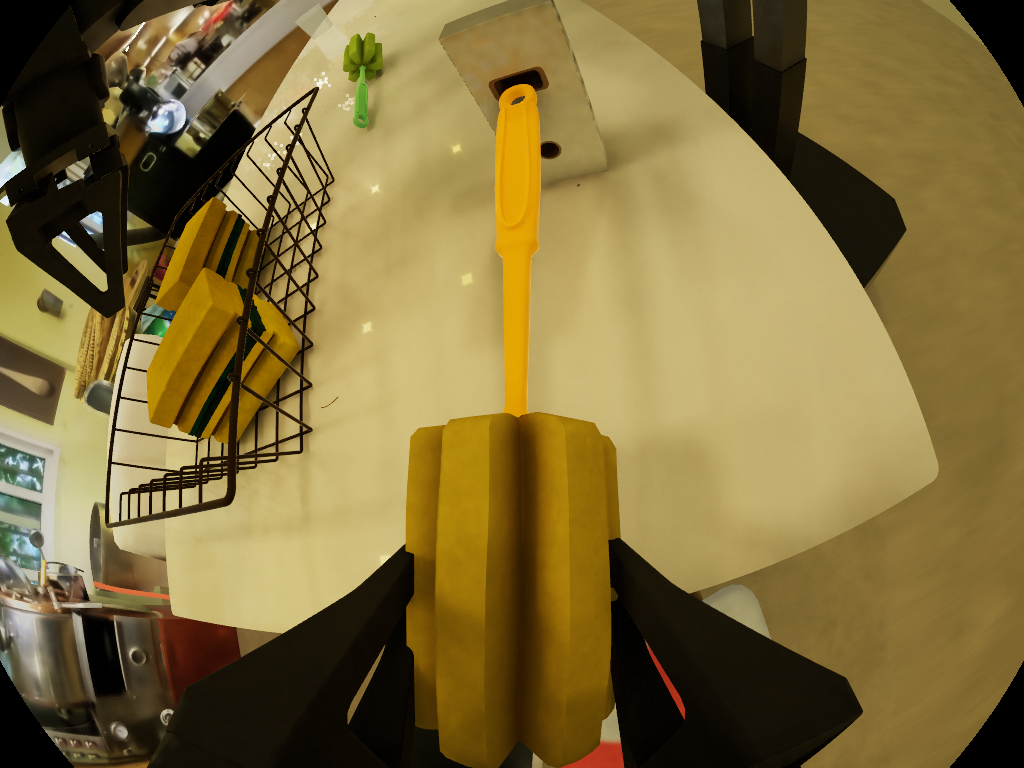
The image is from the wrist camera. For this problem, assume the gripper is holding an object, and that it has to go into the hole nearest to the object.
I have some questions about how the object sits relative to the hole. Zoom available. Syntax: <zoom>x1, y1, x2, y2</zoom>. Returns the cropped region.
<zoom>460, 40, 580, 160</zoom>
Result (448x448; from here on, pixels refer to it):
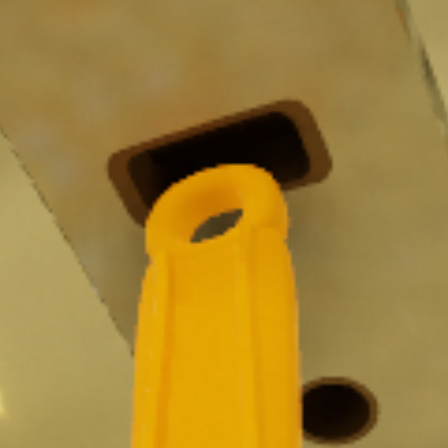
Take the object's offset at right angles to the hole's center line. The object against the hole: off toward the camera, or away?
away
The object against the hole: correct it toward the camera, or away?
toward the camera
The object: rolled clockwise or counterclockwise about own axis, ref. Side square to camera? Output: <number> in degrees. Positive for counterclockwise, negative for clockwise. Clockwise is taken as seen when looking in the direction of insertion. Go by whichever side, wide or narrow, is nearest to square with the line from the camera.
+22
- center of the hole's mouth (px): x=219, y=165
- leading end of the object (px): x=216, y=182
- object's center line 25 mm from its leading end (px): x=216, y=279
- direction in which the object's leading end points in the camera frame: [0.01, -0.95, 0.31]
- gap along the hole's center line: 1.4 mm
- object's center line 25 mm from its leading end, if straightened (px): x=214, y=278
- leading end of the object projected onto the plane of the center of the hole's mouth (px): x=216, y=177
